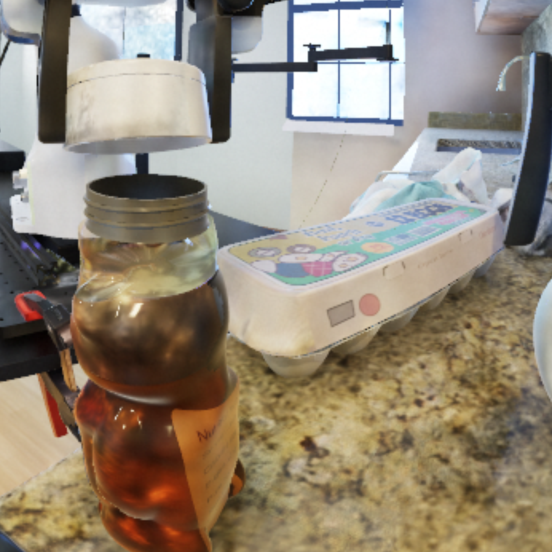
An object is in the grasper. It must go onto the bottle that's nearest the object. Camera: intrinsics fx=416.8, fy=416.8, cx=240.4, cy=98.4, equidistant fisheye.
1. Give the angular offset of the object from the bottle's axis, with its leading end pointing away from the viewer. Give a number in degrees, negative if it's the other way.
-13

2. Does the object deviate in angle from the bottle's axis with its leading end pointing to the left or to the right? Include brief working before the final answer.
Leading end at [137, 146]
10 mm back along its center line: [135, 110]
If it were straight, that would be at [138, 110]
The difference has a component of 2.4 px to the left
At about 3.63 px/mm, that's 2.4 / 3.63 = 0.7 mm
Its back end leans asin(0.7 / 10) = 4° that way, so its leading end points to the right
Answer: right
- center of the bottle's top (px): [146, 185]
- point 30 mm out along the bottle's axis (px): [147, 73]
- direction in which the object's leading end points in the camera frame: [0.10, 0.97, -0.20]
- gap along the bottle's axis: 10.1 mm
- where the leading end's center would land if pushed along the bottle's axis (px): [138, 183]
